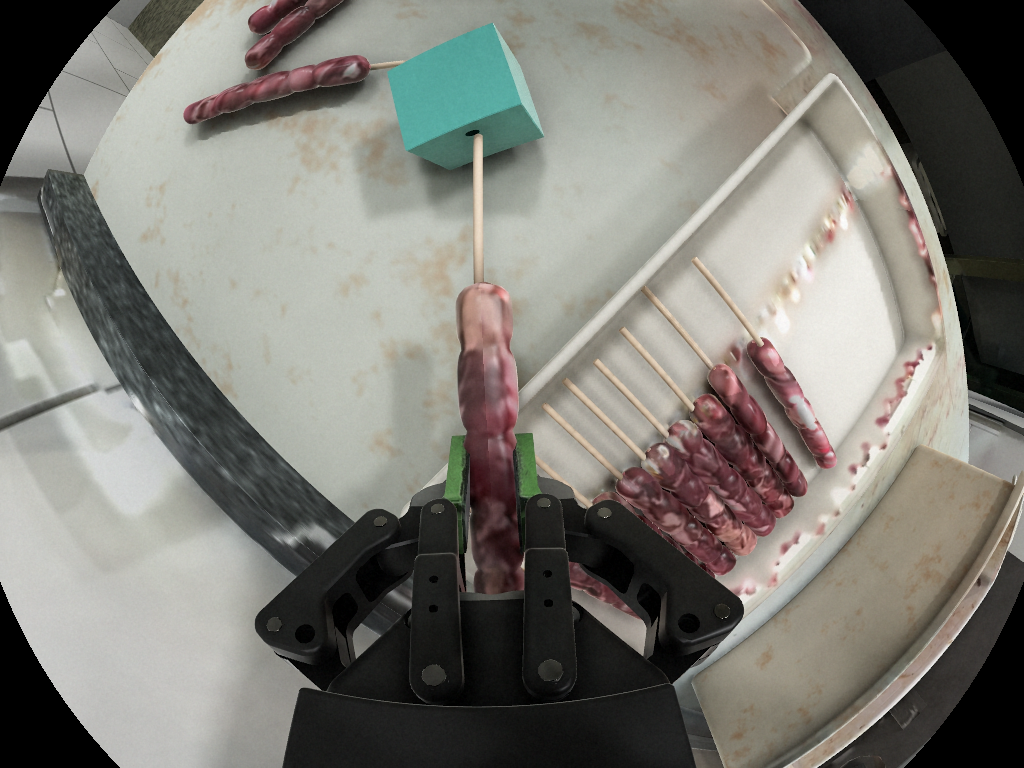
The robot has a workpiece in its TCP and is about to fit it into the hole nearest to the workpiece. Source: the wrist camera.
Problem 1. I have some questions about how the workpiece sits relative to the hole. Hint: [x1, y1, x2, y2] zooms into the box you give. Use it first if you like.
[430, 100, 530, 200]
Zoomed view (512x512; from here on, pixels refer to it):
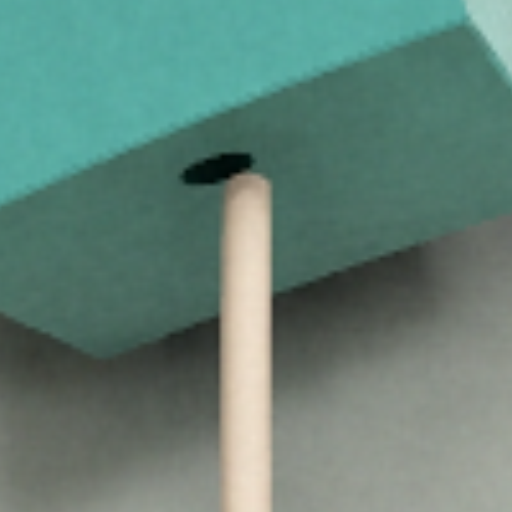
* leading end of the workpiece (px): (246, 182)
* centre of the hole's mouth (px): (217, 169)
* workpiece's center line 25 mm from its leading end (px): (251, 412)
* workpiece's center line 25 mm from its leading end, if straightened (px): (316, 424)
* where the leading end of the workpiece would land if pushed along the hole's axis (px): (238, 155)
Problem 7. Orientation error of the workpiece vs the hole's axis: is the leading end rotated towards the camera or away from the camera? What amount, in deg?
away, 12.4°
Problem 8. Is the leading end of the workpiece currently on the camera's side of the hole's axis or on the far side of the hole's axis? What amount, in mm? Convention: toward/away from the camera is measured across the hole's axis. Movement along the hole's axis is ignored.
camera's side, 2 mm
